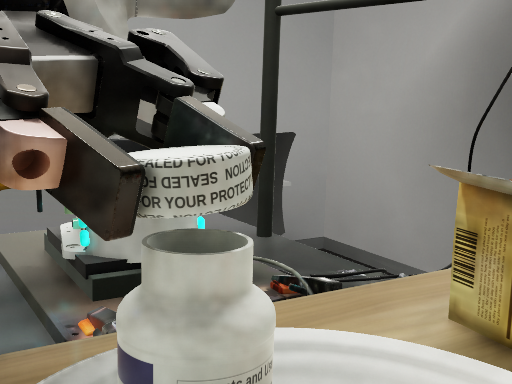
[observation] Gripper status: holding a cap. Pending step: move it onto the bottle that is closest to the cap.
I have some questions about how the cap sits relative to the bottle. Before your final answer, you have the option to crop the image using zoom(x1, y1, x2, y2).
zoom(80, 80, 340, 340)
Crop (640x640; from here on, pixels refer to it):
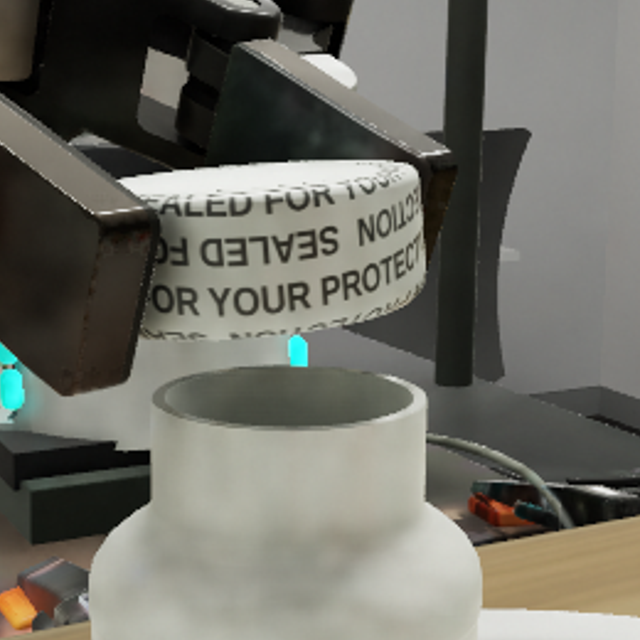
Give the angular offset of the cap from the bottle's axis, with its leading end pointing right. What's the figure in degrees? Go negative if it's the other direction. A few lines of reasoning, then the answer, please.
Leading end at (257, 307)
10 mm back along its center line: (250, 222)
If it were straight, that would be at (258, 222)
The difference has a component of 8.1 px left
At about 8.75 px/mm, that's 8.1 / 8.75 = 0.9 mm
Its back end leans asin(0.9 / 10) = 5° that way, so its leading end points right
So: 5
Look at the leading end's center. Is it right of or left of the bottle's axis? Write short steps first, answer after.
Leading end at (257, 307), bottle at (290, 393)
Gap along the axis ≈ 10.1 mm
Pushed straight on, it lands at (256, 391)
Its miss has a component of 33.4 px left
Scale that way ≈ 8.58 px/mm
Offset = 33.4 / 8.58 = 3.9 mm
So: left
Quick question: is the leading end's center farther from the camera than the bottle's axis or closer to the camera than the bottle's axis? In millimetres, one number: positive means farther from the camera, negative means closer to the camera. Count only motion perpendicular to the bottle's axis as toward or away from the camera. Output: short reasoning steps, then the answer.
Leading end at (257, 307), bottle at (290, 393)
Gap along the axis ≈ 10.1 mm
Pushed straight on, it lands at (256, 391)
Its miss has a component of 1.9 px farther from the camera
Scale that way ≈ 2.05 px/mm
Offset = 1.9 / 2.05 = 0.9 mm
So: 0.9
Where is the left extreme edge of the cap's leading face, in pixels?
(87, 321)
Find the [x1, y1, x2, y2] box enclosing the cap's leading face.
[86, 277, 424, 344]
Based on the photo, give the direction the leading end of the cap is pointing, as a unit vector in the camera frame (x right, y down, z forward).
[0.06, 0.98, 0.16]
